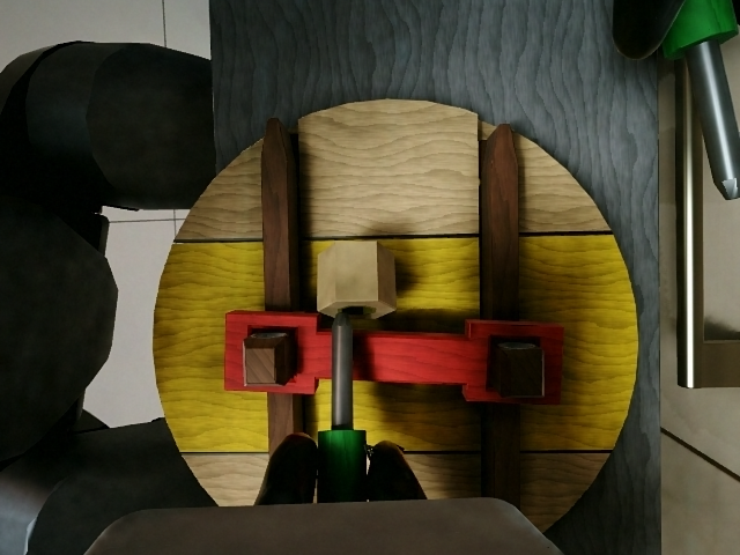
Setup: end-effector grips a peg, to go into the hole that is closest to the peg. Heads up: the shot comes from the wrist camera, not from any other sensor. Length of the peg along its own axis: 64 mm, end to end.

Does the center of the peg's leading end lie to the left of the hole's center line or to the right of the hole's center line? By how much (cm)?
0.5 cm left

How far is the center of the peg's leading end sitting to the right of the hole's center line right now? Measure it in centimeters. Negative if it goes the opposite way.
-0.5

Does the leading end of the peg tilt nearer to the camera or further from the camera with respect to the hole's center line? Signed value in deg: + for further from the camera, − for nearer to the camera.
1

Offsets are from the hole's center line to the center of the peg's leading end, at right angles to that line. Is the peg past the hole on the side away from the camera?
No

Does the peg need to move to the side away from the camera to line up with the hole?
Yes

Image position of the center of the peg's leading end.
[342, 313]

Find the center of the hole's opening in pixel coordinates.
[357, 310]

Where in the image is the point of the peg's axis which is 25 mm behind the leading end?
[342, 387]

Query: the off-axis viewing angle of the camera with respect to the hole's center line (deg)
75

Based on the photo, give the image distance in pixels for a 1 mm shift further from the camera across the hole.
0.8

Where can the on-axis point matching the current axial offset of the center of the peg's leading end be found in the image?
[357, 315]

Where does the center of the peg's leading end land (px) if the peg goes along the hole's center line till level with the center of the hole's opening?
[342, 309]
